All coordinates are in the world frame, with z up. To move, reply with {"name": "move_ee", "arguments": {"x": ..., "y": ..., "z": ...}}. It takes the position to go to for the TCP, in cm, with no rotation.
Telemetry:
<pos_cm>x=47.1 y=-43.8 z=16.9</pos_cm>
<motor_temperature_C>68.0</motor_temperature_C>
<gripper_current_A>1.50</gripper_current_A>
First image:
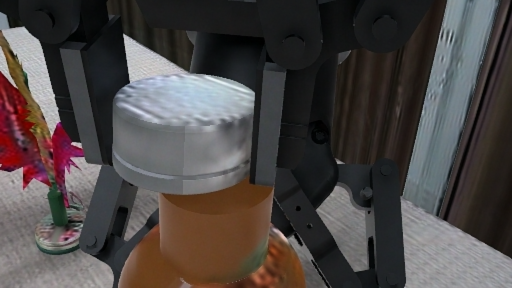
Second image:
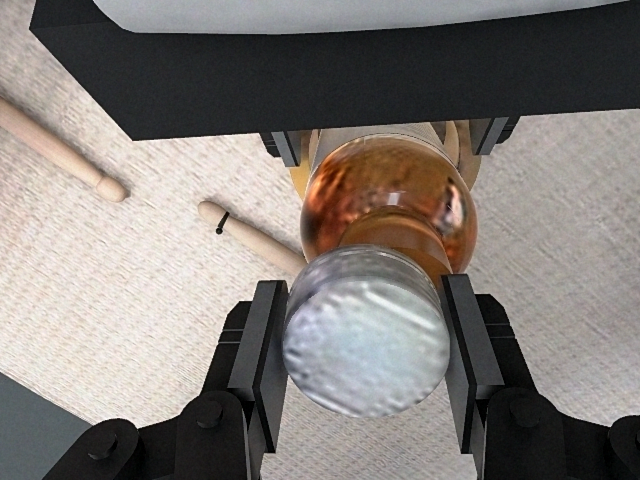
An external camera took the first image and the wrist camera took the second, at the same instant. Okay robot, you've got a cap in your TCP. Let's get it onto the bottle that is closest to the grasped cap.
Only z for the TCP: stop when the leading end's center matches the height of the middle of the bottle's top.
{"name": "move_ee", "arguments": {"x": 47.1, "y": -43.8, "z": 16.3}}

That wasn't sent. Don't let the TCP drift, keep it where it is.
{"name": "move_ee", "arguments": {"x": 47.1, "y": -43.8, "z": 16.9}}
